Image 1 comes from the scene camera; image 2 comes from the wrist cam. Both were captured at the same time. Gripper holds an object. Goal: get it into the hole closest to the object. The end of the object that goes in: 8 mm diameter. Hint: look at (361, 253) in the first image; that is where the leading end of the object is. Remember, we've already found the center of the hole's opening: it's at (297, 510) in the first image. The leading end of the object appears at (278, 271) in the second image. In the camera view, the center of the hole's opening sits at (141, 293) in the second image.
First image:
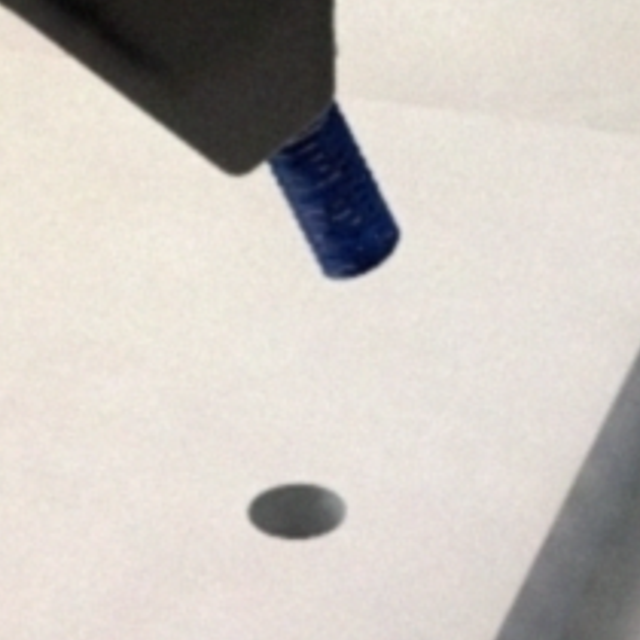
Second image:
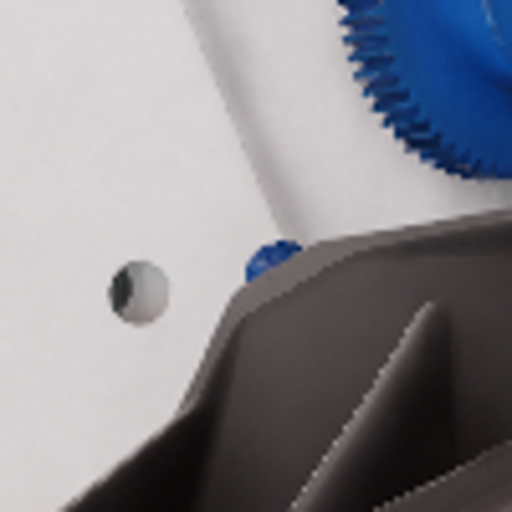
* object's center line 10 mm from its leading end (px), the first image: (318, 165)
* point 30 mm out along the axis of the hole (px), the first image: (288, 234)
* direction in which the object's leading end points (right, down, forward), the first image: [0.40, 0.78, 0.48]
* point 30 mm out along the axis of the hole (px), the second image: (247, 308)
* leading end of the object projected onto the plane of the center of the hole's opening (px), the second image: (175, 263)
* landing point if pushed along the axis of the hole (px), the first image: (368, 512)
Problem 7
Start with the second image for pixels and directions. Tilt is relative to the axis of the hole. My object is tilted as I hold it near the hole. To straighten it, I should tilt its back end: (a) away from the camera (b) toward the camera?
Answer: a
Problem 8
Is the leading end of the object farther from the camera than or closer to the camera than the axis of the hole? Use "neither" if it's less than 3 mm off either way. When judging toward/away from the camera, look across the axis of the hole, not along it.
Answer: farther
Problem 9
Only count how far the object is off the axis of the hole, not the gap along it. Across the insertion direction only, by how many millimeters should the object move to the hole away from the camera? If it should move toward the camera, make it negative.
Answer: -5 mm
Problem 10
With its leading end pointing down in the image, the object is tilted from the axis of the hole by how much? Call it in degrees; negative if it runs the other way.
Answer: -17
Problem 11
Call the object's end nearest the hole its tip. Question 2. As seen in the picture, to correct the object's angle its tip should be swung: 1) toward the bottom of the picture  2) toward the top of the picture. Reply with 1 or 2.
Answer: 1
